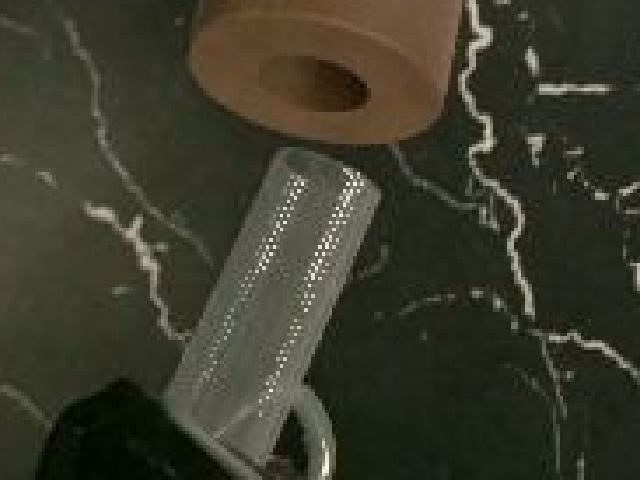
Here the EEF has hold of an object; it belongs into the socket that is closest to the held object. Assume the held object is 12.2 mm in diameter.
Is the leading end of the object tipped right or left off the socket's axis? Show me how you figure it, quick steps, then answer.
Leading end at (328, 175)
20 mm back along its center line: (252, 347)
If it were straight, that would be at (288, 353)
The difference has a component of 36.7 px left
At about 9.81 px/mm, that's 36.7 / 9.81 = 3.7 mm
Its rear end leans asin(3.7 / 20) = 11° that way, so its leading end points right
Answer: Right
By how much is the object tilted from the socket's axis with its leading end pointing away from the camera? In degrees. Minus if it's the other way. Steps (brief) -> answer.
If it were straight, the object would be seen about 67° from end-on
It's seen about 73° from end-on
Its rear end leans 73 - 67 = 6° away from the camera, so its leading end points toward the camera
Answer: -6
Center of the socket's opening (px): (313, 84)
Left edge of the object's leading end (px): (276, 153)
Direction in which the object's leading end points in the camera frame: [0.37, -0.85, 0.37]
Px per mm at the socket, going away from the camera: 4.0
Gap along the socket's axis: 11.4 mm
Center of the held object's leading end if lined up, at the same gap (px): (291, 175)
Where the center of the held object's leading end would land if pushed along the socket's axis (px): (349, 83)
